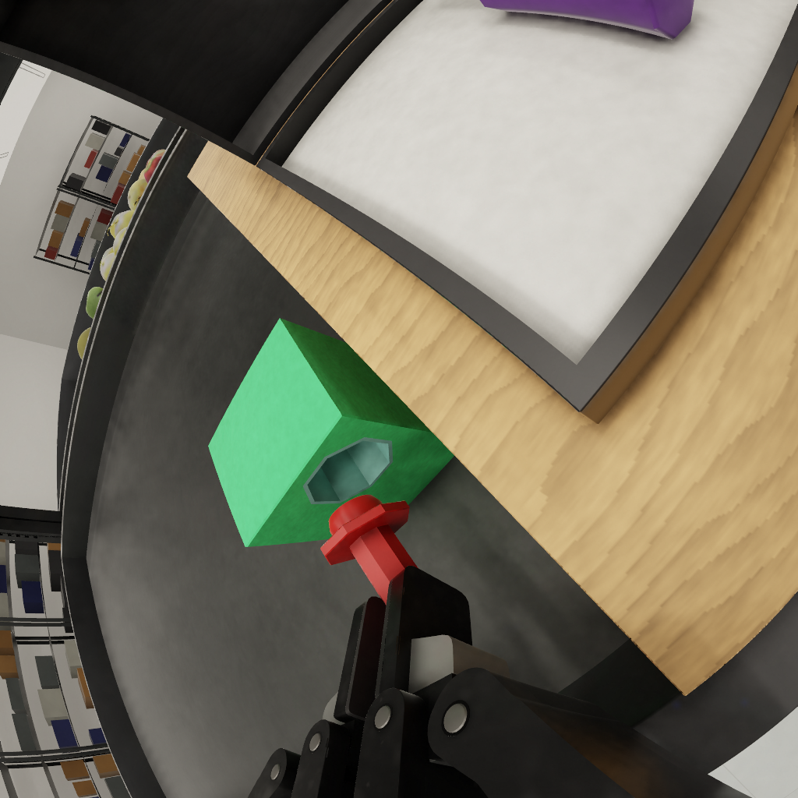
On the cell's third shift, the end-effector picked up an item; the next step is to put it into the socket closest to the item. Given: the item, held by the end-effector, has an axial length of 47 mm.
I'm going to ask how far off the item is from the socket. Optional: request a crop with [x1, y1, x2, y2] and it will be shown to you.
[190, 400, 410, 620]
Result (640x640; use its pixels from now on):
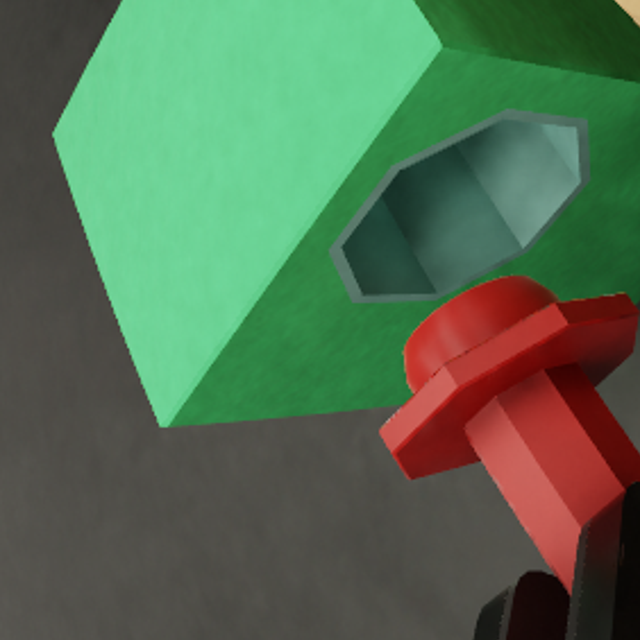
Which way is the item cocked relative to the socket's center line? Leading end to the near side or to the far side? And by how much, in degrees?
4° to the near side
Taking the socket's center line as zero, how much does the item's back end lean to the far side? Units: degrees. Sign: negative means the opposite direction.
4
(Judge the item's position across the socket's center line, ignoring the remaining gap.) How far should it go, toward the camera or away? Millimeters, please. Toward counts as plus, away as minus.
-6 mm
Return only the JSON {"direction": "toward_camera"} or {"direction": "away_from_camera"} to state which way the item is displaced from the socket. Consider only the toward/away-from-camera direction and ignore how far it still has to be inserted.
{"direction": "toward_camera"}
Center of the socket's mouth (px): (467, 213)
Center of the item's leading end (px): (469, 319)
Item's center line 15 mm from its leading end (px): (544, 437)
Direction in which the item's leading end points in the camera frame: [-0.54, -0.68, 0.49]
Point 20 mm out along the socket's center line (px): (555, 351)
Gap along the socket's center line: 14 mm
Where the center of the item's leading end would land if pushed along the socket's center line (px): (408, 217)
